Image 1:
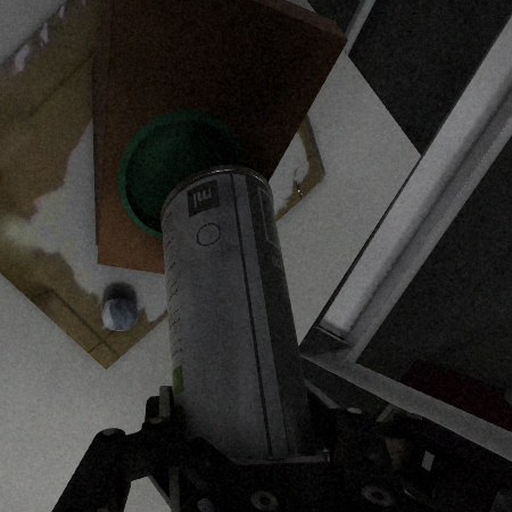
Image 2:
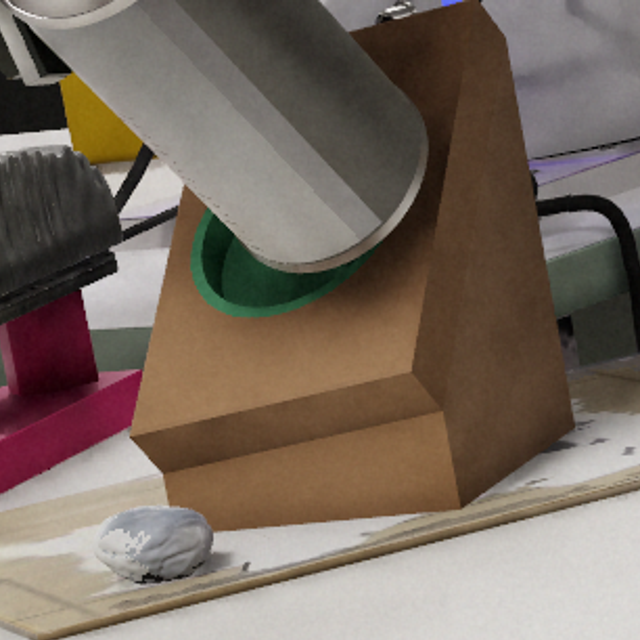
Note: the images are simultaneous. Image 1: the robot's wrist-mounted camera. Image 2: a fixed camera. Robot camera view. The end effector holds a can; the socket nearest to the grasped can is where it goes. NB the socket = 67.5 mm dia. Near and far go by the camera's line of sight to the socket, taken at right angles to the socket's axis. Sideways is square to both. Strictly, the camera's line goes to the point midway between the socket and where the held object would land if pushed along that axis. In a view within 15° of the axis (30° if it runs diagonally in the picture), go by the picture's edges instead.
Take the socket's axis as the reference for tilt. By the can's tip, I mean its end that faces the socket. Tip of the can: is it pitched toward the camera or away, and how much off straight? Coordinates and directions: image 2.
Away, 10°
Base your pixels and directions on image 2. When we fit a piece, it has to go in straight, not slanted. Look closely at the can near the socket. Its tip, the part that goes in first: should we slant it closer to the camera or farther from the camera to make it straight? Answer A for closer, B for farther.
A
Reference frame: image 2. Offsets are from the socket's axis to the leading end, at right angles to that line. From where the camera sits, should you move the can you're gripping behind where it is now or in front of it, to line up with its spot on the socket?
Behind
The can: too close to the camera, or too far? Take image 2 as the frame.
Too close
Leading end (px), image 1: [214, 216]
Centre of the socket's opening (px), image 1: [181, 187]
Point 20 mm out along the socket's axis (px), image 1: [183, 209]
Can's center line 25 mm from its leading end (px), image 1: [219, 252]
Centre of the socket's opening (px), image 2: [297, 217]
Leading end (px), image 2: [328, 174]
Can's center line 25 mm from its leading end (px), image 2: [289, 133]
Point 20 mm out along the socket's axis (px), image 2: [264, 177]
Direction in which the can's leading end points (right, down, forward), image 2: [0.47, 0.43, 0.77]
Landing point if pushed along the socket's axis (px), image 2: [355, 208]
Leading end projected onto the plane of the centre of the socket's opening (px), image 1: [211, 198]
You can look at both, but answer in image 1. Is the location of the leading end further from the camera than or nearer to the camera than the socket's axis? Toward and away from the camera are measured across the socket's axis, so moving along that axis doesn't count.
Further
